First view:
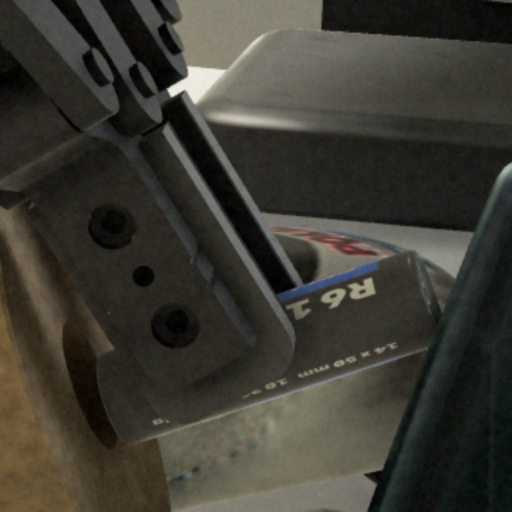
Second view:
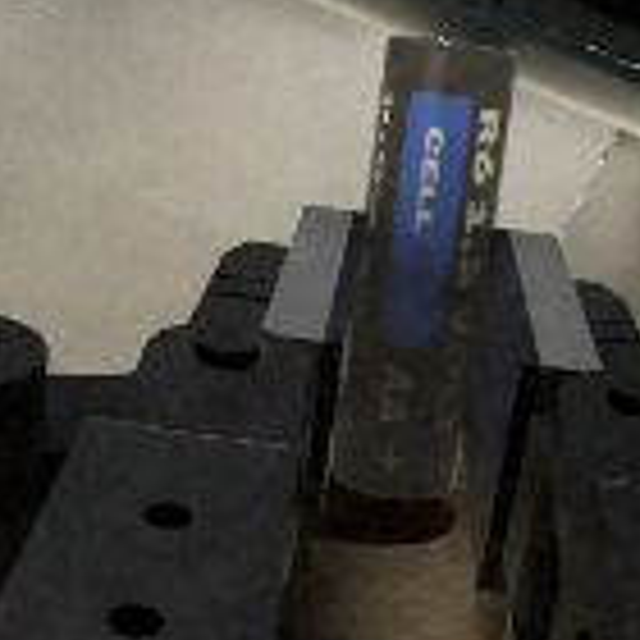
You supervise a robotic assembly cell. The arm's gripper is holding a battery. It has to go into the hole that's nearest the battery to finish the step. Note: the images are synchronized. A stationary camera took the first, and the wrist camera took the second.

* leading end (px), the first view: x=107, y=402
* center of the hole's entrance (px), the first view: x=90, y=384
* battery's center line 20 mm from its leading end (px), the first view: x=236, y=359
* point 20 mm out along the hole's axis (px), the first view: x=216, y=339
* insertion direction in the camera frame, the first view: [-0.92, 0.34, 0.21]
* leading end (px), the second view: x=389, y=485
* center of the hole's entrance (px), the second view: x=365, y=509
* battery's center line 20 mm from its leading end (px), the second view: x=416, y=313
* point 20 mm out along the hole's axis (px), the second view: x=387, y=335
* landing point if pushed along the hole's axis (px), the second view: x=387, y=502
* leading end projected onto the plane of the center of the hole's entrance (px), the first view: x=94, y=406

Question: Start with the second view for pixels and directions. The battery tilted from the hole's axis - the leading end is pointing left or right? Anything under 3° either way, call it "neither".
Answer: neither

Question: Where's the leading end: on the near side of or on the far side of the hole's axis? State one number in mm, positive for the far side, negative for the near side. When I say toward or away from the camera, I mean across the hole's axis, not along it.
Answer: +2.8

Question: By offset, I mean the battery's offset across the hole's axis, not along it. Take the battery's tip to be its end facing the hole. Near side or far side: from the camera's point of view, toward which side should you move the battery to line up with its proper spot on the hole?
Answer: Near side

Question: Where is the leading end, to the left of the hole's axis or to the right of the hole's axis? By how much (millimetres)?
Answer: right, 2.3 mm

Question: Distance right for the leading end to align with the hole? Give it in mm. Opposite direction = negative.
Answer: -2.3

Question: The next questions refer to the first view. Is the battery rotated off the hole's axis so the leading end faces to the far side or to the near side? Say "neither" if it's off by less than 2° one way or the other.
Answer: neither
